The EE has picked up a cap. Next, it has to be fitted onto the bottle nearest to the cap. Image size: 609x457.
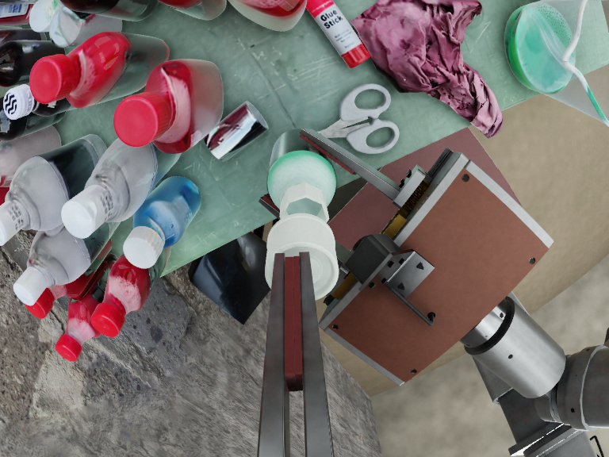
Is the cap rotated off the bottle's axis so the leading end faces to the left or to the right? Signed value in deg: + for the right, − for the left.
1
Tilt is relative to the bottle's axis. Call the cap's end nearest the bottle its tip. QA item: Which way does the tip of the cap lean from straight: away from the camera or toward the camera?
The tip leans 4° away from the camera.
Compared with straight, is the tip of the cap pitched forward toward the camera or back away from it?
The tip is pitched back away from the camera.
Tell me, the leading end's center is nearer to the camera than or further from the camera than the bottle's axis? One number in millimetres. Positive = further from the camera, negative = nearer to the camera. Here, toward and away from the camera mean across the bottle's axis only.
1.8
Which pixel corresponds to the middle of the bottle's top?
(304, 217)
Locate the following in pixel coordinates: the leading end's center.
(300, 242)
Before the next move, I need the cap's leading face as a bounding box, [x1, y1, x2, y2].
[267, 211, 334, 270]
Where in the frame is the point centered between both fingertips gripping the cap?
(293, 272)
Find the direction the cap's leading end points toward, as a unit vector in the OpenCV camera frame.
[-0.02, -0.45, 0.89]
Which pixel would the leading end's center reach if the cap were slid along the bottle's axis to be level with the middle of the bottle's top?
(299, 220)
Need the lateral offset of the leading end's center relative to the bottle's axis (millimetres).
3.2
